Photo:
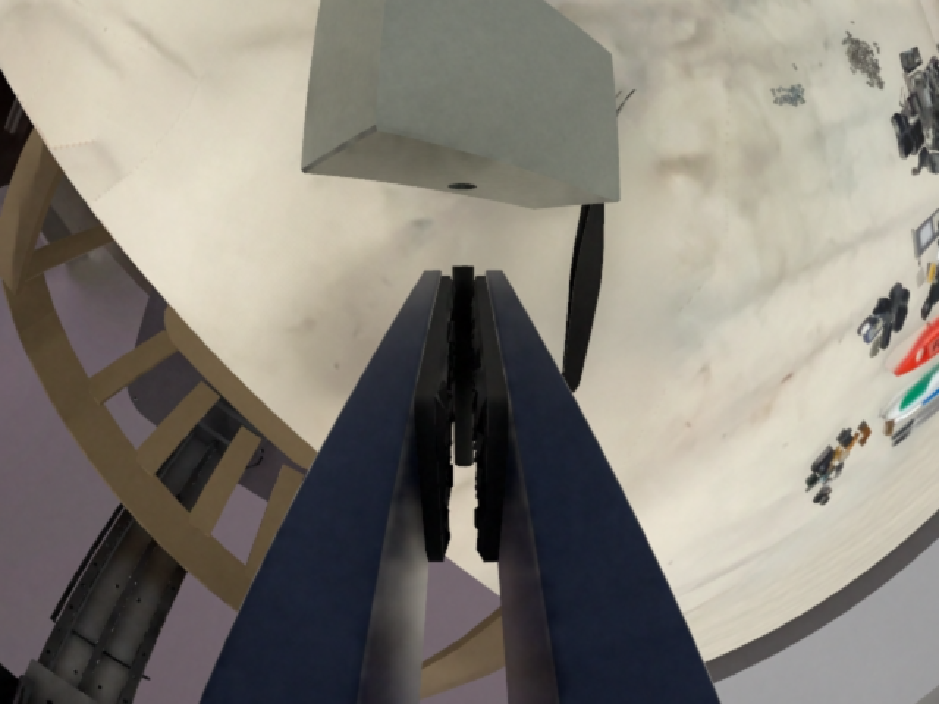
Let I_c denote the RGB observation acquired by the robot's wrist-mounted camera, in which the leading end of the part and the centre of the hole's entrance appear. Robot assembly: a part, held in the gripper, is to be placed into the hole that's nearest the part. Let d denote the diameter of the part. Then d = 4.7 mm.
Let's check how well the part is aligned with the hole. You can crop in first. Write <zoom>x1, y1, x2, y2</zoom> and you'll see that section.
<zoom>280, 60, 570, 350</zoom>
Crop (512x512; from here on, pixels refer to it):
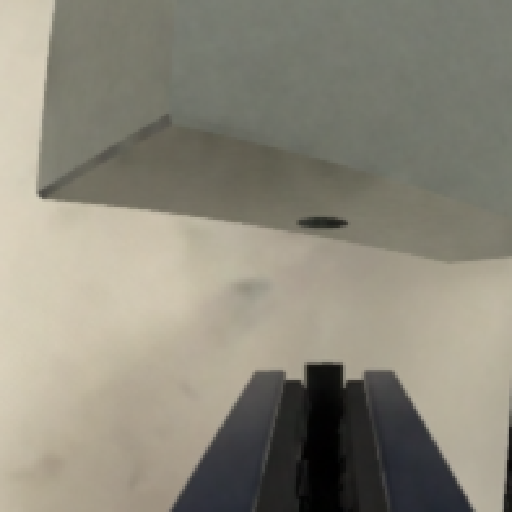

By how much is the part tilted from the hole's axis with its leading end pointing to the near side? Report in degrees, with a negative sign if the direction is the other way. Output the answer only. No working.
-0.2

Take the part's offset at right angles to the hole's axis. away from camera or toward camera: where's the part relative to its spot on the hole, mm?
away from camera, 8 mm

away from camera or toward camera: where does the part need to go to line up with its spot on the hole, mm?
toward camera, 8 mm

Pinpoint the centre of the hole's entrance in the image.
(322, 223)

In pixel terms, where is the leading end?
(324, 363)

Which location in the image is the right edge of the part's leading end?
(344, 363)

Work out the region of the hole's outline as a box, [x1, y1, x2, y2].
[296, 217, 348, 228]

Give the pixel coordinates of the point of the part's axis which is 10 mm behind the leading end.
(324, 445)

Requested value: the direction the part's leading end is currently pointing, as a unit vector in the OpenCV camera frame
[0.00, -0.98, -0.17]

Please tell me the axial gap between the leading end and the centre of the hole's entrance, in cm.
1.6

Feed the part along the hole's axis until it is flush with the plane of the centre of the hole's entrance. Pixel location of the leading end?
(325, 237)
